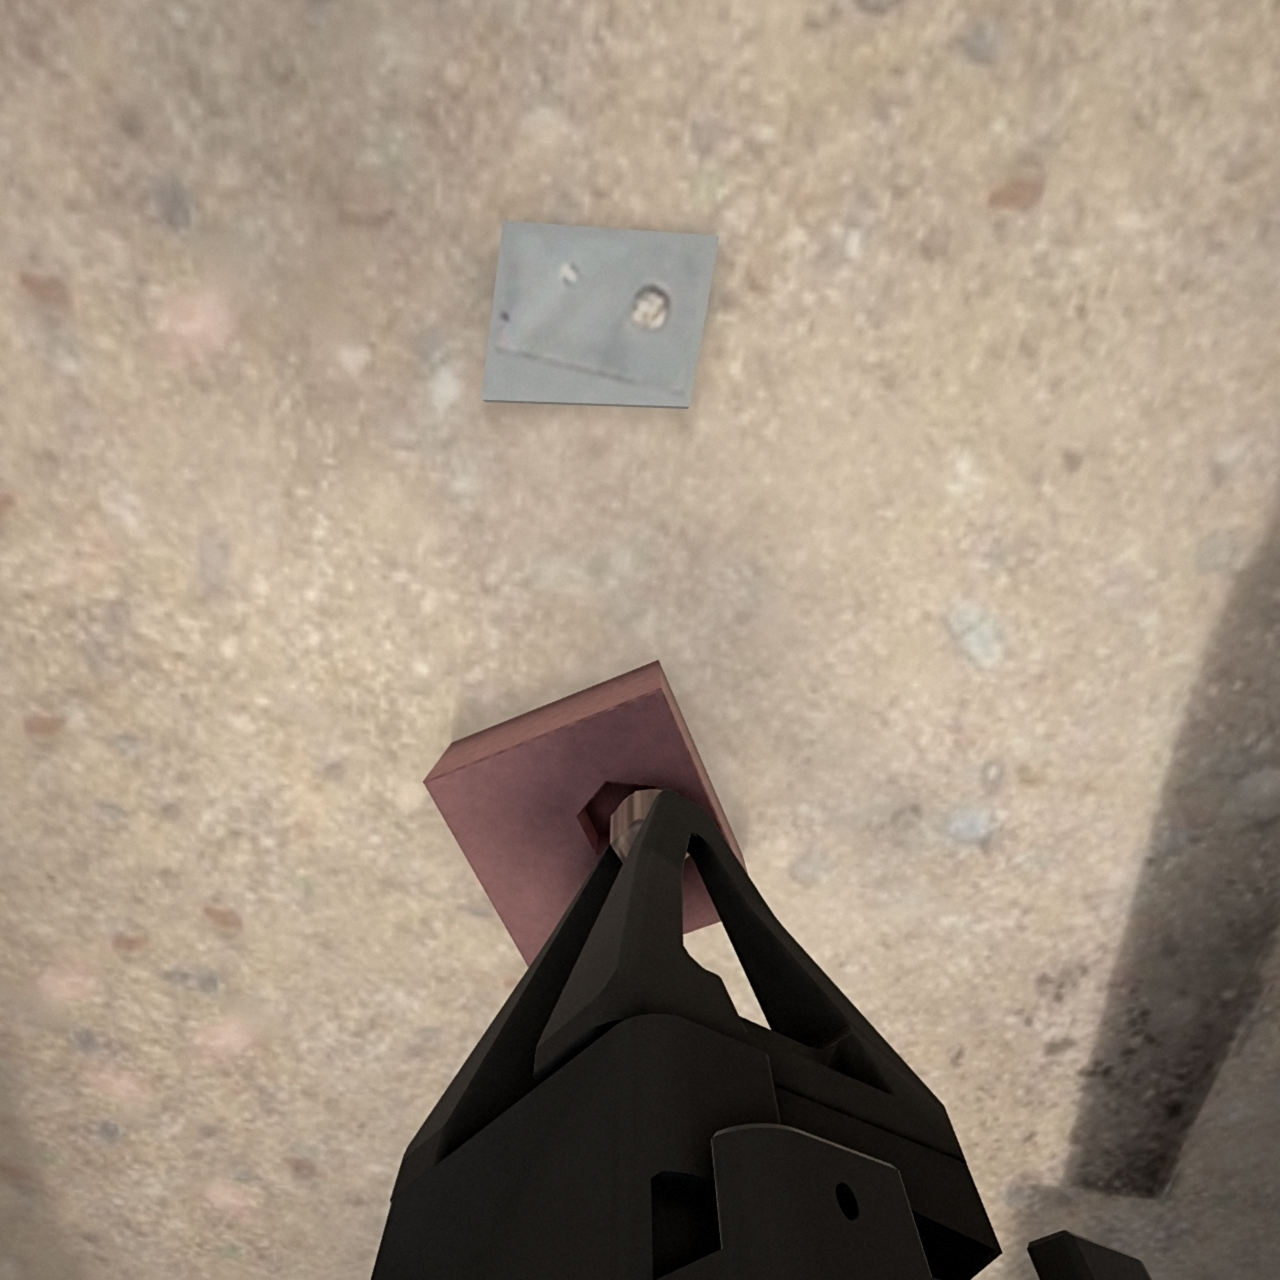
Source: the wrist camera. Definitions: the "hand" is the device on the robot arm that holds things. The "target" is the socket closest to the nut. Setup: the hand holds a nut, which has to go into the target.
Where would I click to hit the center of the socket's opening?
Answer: [624, 820]

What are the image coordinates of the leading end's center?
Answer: [651, 814]

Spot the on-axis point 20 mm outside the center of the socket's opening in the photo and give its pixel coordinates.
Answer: [622, 865]

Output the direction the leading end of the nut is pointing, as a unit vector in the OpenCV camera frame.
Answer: [-0.03, -0.50, 0.87]

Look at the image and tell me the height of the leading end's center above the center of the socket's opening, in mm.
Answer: 3.7

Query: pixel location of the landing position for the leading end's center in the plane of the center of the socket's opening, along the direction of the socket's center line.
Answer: [651, 807]

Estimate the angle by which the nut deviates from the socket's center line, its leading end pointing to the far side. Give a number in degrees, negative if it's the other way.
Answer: -15

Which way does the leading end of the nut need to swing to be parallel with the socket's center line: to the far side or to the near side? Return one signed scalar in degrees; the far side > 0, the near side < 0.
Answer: +15

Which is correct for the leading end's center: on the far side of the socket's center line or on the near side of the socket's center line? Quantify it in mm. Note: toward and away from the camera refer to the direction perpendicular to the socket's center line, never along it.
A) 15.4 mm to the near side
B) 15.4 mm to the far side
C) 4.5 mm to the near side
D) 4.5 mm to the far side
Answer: C

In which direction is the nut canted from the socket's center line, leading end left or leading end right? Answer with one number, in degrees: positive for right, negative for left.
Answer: -2

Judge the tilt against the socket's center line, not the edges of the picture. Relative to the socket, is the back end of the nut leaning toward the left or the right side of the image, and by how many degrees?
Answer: Toward the right side, 2 degrees

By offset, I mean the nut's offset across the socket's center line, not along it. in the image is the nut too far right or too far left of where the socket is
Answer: too far right

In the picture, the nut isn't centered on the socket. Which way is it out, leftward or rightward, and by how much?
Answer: Rightward, 7.3 mm
